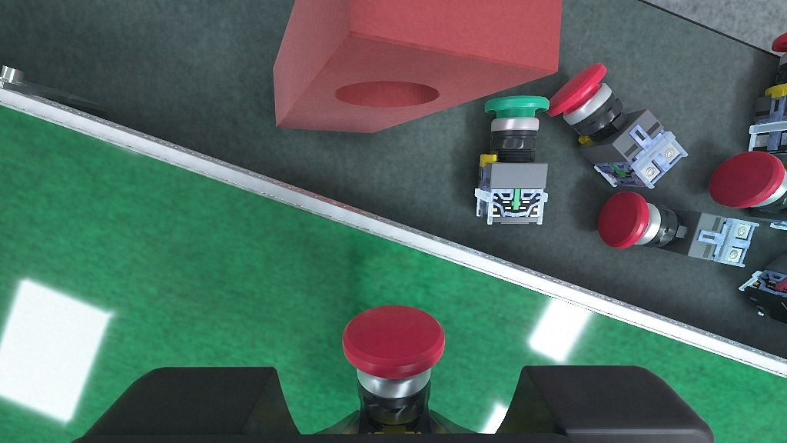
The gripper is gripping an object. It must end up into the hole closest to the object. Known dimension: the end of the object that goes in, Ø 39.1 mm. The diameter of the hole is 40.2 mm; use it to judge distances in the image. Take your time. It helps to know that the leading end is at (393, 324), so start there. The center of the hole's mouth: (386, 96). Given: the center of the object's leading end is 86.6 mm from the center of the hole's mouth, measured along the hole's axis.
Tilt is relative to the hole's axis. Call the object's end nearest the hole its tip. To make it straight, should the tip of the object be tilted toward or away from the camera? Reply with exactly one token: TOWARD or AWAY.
AWAY
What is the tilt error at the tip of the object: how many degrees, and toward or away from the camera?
7° toward the camera
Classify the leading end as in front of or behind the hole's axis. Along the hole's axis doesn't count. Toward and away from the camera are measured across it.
in front
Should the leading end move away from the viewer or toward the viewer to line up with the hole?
away
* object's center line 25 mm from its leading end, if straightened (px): (393, 384)
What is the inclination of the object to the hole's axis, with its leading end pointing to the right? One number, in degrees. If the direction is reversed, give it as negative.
0
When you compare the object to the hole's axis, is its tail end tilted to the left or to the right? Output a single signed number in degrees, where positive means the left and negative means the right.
0
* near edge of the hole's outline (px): (386, 81)
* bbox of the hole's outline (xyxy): [333, 81, 439, 107]
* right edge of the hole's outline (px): (439, 96)
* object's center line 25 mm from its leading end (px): (394, 380)
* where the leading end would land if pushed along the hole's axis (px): (392, 87)
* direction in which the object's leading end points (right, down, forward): [-0.01, -0.97, -0.25]
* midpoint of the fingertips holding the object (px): (391, 418)
